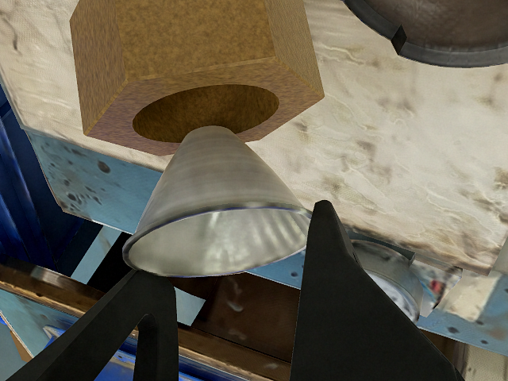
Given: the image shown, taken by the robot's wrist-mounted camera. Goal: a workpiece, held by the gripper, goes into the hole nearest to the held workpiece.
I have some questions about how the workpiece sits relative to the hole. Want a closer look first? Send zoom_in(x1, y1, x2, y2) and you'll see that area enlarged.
zoom_in(70, 30, 330, 290)
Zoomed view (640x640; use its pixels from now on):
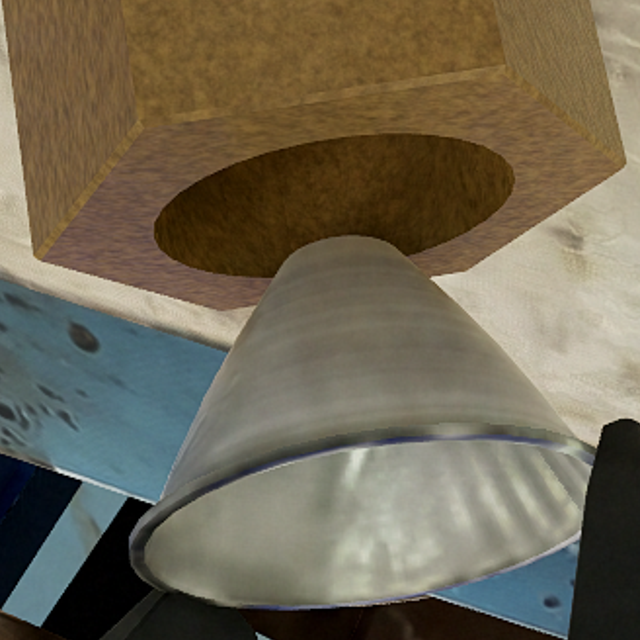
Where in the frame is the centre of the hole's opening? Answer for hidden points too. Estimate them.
[337, 214]
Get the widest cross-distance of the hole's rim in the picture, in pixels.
365
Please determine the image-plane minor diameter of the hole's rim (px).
133
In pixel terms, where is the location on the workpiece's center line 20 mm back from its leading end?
[365, 434]
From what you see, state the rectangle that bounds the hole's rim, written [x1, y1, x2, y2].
[153, 133, 515, 277]
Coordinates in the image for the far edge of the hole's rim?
[346, 270]
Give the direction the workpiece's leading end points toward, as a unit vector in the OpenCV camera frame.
[-0.16, -0.90, 0.41]
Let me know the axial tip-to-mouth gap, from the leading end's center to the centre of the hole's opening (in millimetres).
2.3
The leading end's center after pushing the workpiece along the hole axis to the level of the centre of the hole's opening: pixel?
[338, 249]
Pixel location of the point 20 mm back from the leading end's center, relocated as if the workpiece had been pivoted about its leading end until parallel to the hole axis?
[372, 444]
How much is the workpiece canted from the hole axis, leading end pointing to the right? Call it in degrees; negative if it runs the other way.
1
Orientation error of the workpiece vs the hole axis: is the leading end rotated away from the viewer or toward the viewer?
Away
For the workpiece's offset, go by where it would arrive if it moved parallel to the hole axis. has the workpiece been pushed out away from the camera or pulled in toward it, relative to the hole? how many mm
pushed out away from the camera, 10.8 mm
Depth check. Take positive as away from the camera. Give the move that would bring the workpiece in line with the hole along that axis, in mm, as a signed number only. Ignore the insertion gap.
-10.8
